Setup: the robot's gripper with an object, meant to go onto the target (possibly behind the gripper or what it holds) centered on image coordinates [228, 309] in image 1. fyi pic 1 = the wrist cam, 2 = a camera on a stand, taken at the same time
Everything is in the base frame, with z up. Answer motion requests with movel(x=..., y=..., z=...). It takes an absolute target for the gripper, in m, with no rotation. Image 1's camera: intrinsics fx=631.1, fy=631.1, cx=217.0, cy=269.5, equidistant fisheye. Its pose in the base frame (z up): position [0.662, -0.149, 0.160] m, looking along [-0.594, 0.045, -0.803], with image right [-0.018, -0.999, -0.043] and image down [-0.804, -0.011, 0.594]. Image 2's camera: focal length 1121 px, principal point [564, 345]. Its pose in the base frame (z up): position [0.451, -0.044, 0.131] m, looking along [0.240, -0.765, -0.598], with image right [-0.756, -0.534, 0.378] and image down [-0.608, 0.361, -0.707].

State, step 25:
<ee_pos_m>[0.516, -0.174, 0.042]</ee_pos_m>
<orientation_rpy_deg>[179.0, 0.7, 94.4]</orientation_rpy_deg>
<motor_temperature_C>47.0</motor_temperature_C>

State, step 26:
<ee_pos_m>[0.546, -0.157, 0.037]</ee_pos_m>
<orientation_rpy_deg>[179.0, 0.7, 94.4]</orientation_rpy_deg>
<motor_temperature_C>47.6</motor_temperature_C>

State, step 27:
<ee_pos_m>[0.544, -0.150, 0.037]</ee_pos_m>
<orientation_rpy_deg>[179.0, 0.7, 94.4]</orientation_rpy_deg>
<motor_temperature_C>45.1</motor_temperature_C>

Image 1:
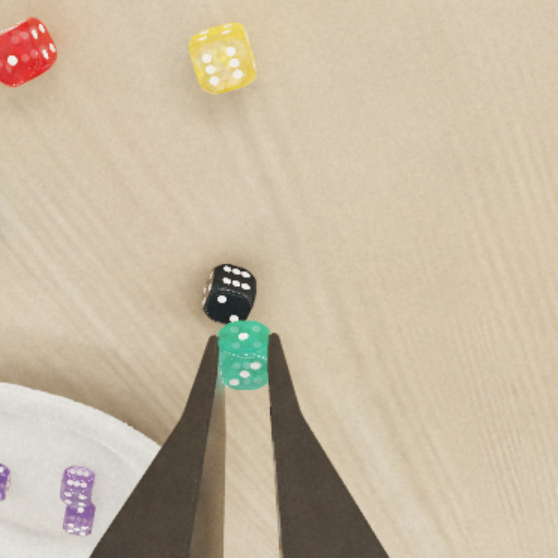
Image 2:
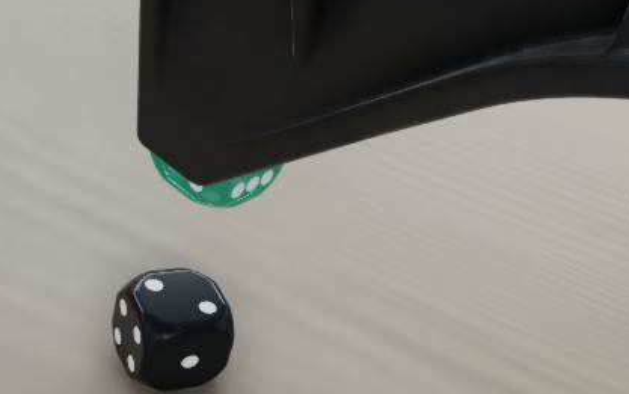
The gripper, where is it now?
[0.544, -0.150, 0.037]

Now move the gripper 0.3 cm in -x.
movel(x=0.541, y=-0.150, z=0.037)
